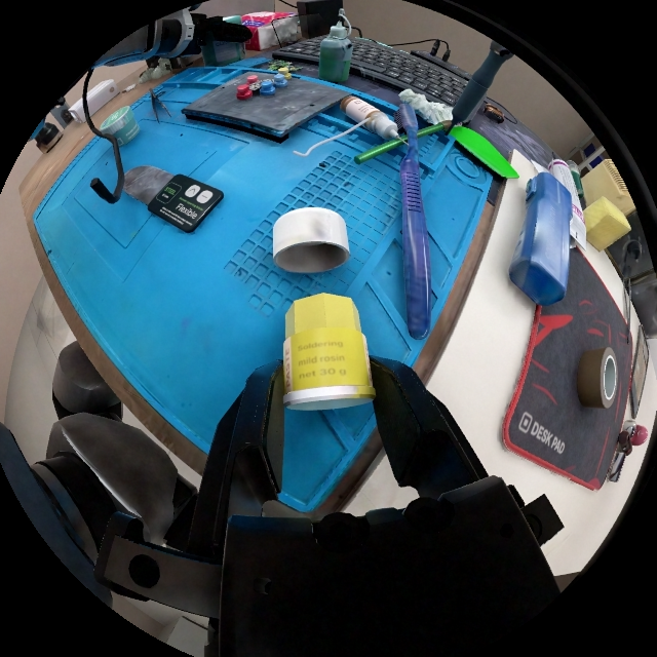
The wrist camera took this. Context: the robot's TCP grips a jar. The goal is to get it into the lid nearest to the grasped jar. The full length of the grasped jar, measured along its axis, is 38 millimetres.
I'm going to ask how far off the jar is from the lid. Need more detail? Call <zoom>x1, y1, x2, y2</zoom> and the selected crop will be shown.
<zoom>190, 170, 470, 450</zoom>
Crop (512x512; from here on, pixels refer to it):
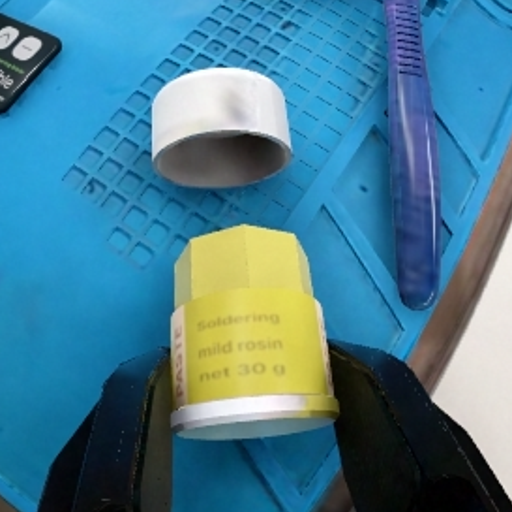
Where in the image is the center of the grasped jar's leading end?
(241, 260)
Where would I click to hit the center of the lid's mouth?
(222, 163)
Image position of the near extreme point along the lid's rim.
(219, 133)
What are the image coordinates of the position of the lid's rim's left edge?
(158, 169)
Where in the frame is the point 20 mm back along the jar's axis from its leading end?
(248, 344)
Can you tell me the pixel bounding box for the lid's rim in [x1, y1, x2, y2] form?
[157, 132, 286, 187]
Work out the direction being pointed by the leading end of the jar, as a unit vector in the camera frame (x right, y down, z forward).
[-0.09, -0.91, 0.41]
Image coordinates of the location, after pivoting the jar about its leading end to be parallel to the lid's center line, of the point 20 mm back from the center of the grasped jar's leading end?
(249, 348)
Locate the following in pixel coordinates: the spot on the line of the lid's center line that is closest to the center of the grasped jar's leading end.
(230, 263)
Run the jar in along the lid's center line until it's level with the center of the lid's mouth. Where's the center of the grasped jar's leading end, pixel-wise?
(233, 159)
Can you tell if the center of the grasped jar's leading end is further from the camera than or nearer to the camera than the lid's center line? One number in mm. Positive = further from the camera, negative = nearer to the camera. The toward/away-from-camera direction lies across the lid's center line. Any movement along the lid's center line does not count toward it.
-1
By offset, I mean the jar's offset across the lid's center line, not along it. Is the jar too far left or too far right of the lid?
right
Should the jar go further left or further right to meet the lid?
left
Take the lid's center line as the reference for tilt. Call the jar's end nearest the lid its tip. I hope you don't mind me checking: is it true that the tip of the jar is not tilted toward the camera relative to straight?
Yes
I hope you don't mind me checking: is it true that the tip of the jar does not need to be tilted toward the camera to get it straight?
No
